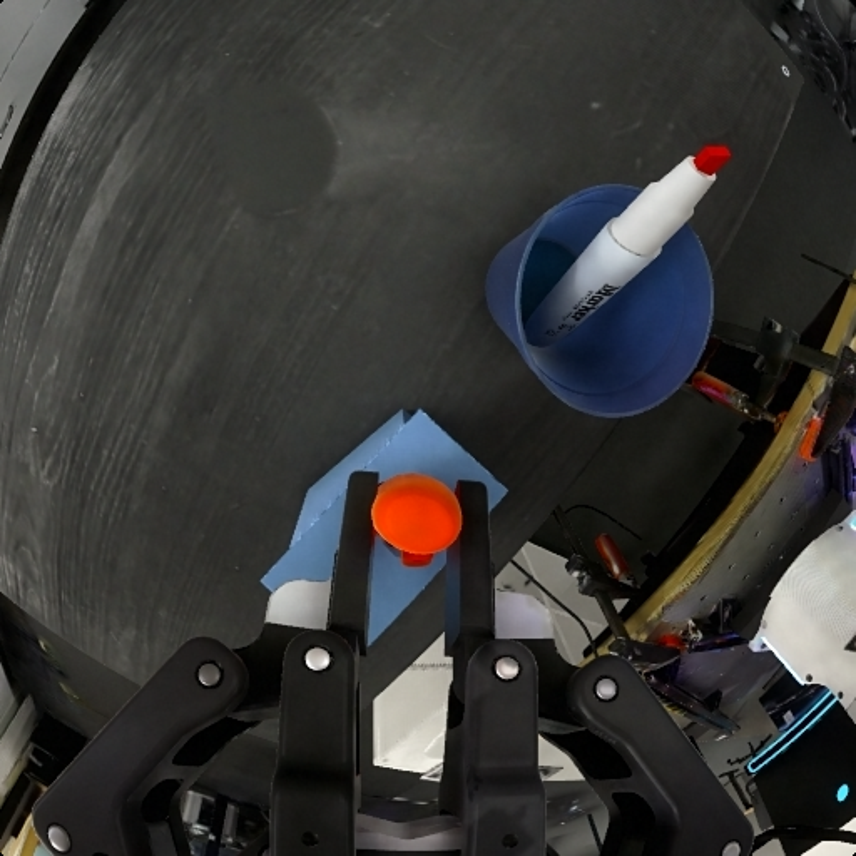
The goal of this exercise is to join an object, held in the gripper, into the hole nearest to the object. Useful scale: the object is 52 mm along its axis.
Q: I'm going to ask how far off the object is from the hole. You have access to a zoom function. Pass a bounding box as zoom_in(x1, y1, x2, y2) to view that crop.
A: zoom_in(340, 410, 570, 640)
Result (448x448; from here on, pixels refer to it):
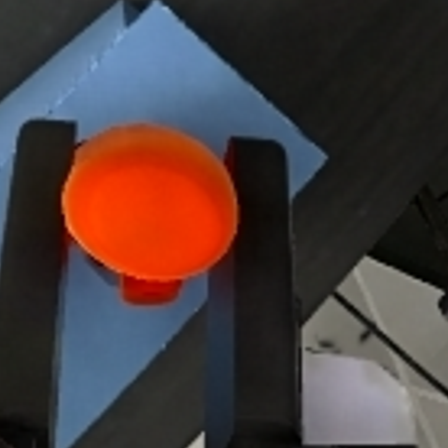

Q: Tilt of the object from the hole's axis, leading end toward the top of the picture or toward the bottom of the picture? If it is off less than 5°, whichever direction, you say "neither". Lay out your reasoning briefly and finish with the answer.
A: Leading end at [138, 182]
50 mm back along its center line: [156, 226]
If it were straight, that would be at [200, 194]
The difference has a component of 31.3 px toward the bottom of the picture
At about 10.38 px/mm, that's 31.3 / 10.38 = 3.0 mm
Its tail end leans asin(3.0 / 50) = 3° that way, so its leading end points toward the top of the picture
Answer: neither

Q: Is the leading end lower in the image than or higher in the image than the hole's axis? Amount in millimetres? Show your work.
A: Leading end at [138, 182], hole at [129, 201]
Gap along the axis ≈ 1.3 mm
Pushed straight in, it lands at [137, 181]
Its miss has a component of 19.3 px toward the top of the picture
Scale that way ≈ 6.28 px/mm
Offset = 19.3 / 6.28 = 3.1 mm
Answer: 3.1 mm higher

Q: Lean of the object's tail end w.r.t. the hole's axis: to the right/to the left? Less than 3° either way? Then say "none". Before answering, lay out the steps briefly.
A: Leading end at [138, 182]
50 mm back along its center line: [156, 226]
If it were straight, that would be at [200, 194]
The difference has a component of 42.8 px to the left
At about 10.34 px/mm, that's 42.8 / 10.34 = 4.1 mm
Its tail end leans asin(4.1 / 50) = 5° that way, so its leading end points to the right
Answer: left

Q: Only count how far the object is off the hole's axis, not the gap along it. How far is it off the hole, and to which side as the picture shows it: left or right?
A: 1.3 mm to the right

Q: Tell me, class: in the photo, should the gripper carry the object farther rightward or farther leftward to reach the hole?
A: It should carry it farther leftward.

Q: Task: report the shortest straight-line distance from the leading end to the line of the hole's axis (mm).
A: 3.3
